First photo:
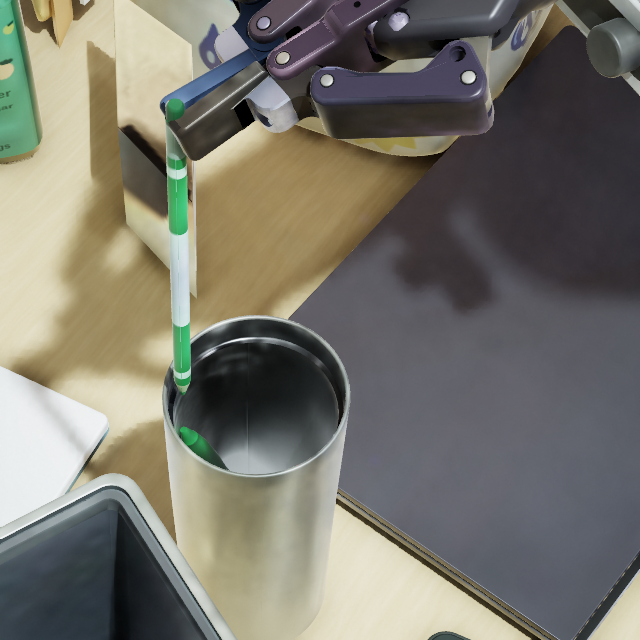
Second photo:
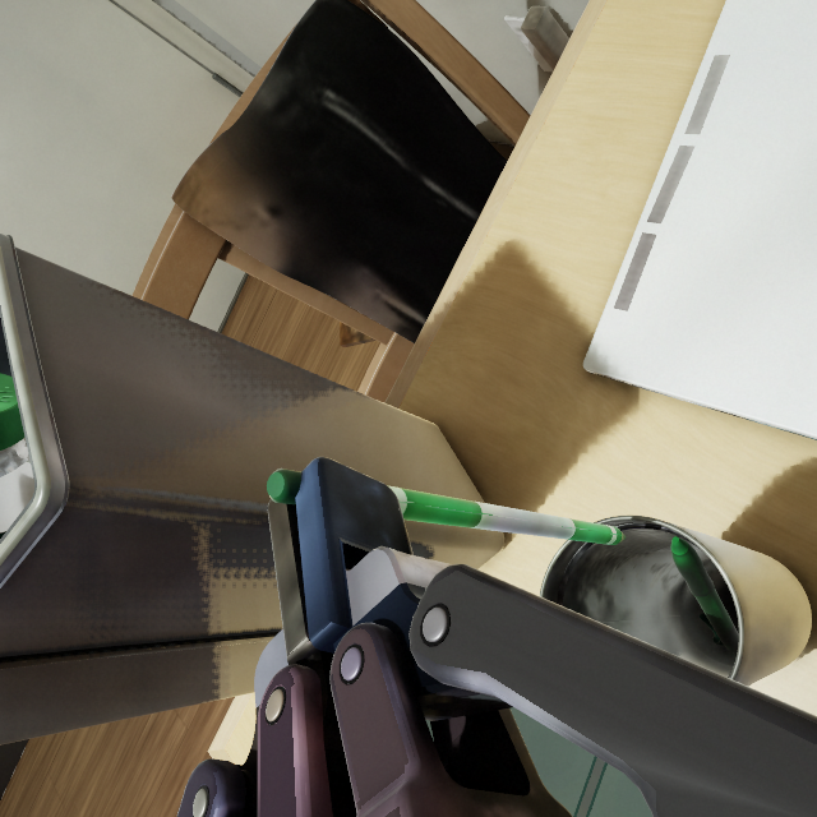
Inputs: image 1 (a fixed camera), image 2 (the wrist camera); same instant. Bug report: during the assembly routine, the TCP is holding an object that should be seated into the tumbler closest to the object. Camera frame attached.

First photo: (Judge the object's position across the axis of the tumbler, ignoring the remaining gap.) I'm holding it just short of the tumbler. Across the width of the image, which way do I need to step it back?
To the right.
